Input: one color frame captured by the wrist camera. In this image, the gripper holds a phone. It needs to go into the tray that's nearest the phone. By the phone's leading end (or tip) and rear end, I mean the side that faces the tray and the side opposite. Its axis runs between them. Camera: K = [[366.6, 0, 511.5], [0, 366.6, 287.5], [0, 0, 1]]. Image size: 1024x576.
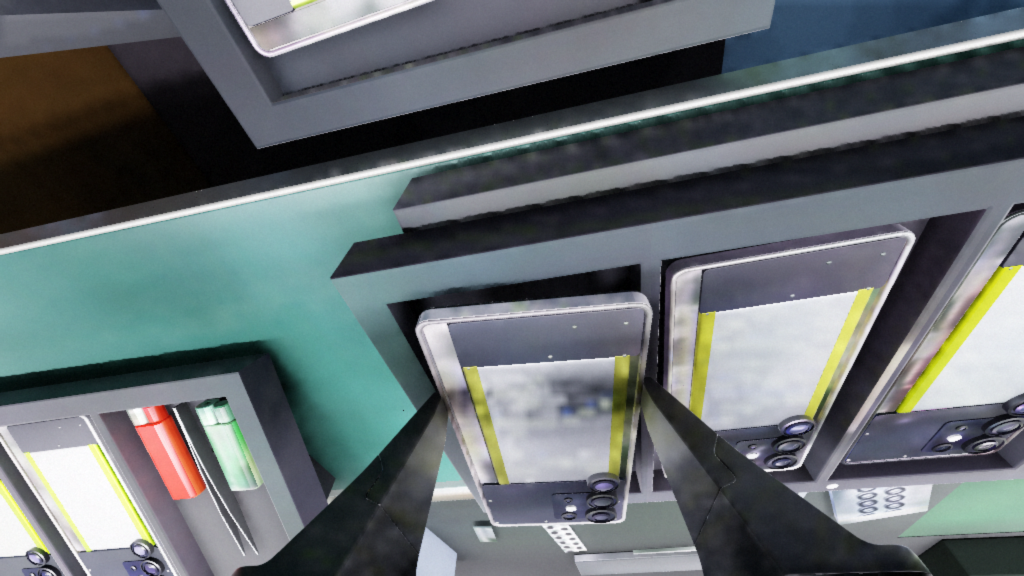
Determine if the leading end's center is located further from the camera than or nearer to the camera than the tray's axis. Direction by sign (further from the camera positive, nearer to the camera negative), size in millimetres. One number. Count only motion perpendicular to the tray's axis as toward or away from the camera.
-3.8
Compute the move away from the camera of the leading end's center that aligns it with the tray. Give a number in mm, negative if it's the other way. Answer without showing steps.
+3.8
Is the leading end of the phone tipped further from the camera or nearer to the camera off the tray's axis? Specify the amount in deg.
Further, 1°
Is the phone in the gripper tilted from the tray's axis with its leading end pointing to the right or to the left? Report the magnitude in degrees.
0°
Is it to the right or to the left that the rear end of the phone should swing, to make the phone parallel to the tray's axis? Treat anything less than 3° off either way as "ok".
ok
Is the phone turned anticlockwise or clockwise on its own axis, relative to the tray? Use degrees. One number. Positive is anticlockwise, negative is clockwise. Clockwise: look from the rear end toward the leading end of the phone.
-5
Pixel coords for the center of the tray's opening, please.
(546, 423)
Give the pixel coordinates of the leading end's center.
(546, 437)
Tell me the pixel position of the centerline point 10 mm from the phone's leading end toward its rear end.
(548, 458)
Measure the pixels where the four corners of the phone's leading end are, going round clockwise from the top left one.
(416, 307), (647, 287), (621, 511), (494, 515)
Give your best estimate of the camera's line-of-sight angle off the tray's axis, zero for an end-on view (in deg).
59°
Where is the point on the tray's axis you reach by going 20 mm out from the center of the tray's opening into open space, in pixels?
(548, 463)
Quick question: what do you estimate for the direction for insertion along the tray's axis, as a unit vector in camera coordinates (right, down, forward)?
[0.02, -0.62, 0.78]
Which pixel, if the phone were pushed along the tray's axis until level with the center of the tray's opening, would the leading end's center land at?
(545, 418)
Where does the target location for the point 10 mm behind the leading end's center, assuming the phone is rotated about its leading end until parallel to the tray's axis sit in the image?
(548, 458)
